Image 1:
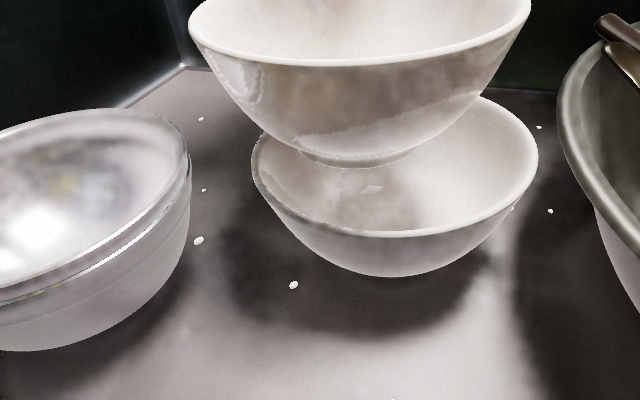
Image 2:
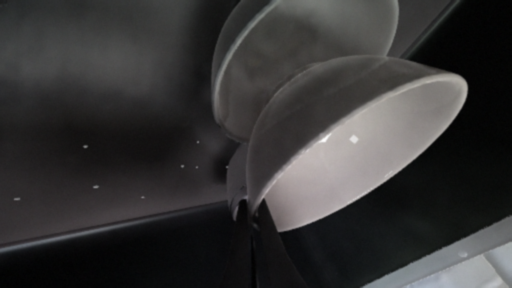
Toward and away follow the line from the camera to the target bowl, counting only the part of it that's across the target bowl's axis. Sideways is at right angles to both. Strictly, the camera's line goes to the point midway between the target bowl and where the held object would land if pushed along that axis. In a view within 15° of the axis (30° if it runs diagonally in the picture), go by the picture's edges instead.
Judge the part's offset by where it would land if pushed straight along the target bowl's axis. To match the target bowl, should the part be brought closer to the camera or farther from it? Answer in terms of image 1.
Closer
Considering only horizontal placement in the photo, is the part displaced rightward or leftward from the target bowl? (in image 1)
It's displaced leftward.
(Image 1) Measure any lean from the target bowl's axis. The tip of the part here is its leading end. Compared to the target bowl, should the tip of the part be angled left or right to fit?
Right.
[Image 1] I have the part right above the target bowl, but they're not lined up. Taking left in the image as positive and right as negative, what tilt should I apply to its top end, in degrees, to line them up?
2°
